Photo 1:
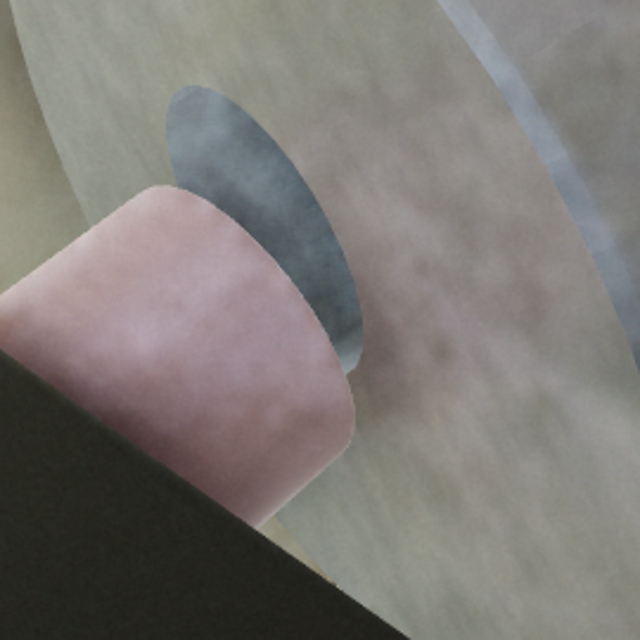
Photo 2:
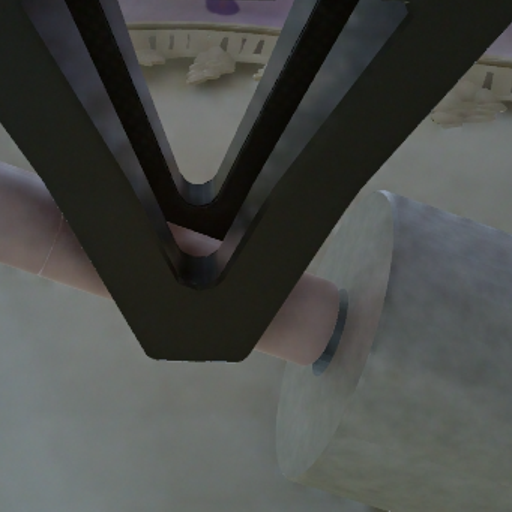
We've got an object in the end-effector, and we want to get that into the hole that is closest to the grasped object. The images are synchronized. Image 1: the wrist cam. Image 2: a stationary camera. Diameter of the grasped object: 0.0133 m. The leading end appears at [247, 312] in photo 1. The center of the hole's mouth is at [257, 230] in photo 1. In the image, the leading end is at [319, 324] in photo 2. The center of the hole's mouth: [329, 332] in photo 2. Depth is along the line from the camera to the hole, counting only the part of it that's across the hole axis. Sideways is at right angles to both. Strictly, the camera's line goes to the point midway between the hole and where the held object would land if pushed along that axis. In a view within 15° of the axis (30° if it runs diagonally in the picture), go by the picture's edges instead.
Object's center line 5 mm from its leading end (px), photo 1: [157, 384]
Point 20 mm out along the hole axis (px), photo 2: [204, 291]
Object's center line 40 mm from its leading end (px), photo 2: [64, 235]
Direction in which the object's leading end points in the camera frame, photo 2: [0.92, 0.33, 0.21]
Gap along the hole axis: 2 mm
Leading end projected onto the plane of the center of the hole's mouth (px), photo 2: [335, 329]
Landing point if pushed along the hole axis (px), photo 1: [293, 283]
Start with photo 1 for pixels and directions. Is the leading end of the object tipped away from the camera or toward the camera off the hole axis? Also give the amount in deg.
Away, 0.4 deg
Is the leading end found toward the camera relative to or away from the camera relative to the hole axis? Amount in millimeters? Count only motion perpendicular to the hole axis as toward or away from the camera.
0 mm
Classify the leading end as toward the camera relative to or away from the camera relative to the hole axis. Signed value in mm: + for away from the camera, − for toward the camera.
0
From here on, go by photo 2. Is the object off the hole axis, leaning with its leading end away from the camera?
Yes
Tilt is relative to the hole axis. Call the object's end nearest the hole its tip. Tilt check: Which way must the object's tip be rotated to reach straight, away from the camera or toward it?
The tip must be rotated 6.6° toward the camera.
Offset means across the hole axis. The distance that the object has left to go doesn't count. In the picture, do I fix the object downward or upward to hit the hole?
Fix it downward in the picture.
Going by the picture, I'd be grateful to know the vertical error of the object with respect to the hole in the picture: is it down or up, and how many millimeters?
Up, 1 mm
